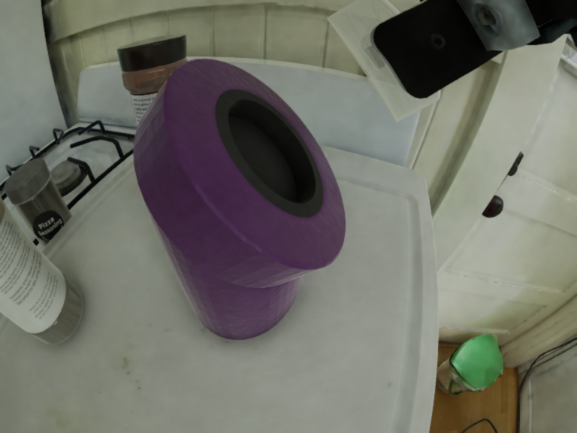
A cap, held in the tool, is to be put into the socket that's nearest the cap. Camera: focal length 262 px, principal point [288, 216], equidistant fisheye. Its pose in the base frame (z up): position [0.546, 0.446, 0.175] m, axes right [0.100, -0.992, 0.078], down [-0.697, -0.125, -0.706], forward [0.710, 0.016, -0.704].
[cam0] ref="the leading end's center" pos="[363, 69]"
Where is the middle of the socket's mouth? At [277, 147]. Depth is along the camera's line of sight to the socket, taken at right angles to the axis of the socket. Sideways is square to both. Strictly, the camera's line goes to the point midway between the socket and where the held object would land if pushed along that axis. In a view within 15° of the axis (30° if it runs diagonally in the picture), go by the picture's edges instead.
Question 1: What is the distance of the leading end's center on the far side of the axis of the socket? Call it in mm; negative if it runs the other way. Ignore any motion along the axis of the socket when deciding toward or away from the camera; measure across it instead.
4.8
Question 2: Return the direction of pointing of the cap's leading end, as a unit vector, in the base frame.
[0.00, 0.73, -0.68]
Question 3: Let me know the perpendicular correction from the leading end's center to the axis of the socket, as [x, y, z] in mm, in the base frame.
[-6.1, -2.6, -2.5]
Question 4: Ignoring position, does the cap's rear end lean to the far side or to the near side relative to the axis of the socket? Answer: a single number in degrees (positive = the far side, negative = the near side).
1.2
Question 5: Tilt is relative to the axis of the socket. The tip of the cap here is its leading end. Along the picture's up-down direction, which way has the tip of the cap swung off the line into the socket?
Upward
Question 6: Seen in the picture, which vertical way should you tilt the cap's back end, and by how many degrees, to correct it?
Up, 3.2°
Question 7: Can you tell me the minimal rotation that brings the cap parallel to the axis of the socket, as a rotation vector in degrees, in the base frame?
[-3, 0, 0]
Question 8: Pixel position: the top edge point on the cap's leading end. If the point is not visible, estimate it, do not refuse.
[327, 19]
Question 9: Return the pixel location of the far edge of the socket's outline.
[293, 133]
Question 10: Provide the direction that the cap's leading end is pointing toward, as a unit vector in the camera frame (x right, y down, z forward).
[-0.78, 0.39, 0.49]
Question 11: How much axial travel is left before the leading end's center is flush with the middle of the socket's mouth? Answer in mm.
43.0 mm
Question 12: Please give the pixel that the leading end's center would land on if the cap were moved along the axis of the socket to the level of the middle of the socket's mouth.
[273, 134]
